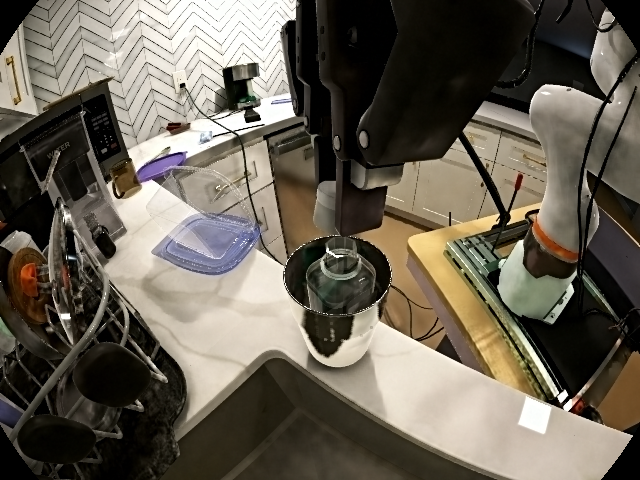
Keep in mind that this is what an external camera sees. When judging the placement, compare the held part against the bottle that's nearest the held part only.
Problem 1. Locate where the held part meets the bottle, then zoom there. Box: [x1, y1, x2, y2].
[280, 190, 380, 290]
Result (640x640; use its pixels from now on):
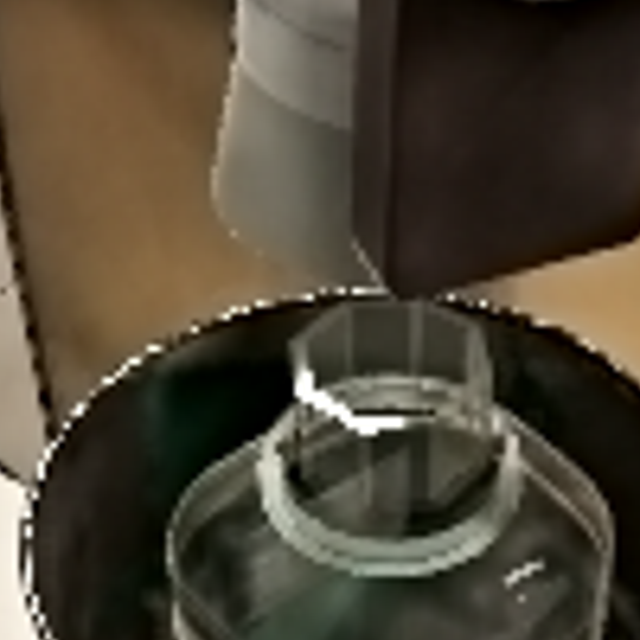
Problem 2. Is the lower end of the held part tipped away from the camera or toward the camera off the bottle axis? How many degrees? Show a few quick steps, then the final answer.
If it were straight, the held part would be seen about 54° from end-on
It's seen about 59° from end-on
Its top leans 59 - 54 = 5° away from the camera, so its lower end points toward the camera
=> toward, 5°
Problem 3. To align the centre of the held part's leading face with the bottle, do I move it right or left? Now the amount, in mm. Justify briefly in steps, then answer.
Lower end at [354, 208], bottle at [390, 358]
Gap along the axis ≈ 16.7 mm
Pushed straight on, it lands at [358, 365]
Its miss has a component of 31.8 px left
Scale that way ≈ 11.59 px/mm
Offset = 31.8 / 11.59 = 2.7 mm
=> right, 2.7 mm
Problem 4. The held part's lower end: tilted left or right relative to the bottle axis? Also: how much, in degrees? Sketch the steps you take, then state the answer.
Lower end at [354, 208]
10 mm back along its center line: [377, 99]
If it were straight, that would be at [351, 102]
The difference has a component of 26.1 px right
At about 13.13 px/mm, that's 26.1 / 13.13 = 2.0 mm
Its top leans asin(2.0 / 10) = 12° that way, so its lower end points left
=> left, 12°
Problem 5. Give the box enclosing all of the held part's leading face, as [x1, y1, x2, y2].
[211, 135, 496, 293]
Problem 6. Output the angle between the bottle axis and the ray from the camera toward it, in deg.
48°
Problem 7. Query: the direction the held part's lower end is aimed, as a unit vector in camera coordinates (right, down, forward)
[-0.14, 0.80, 0.58]
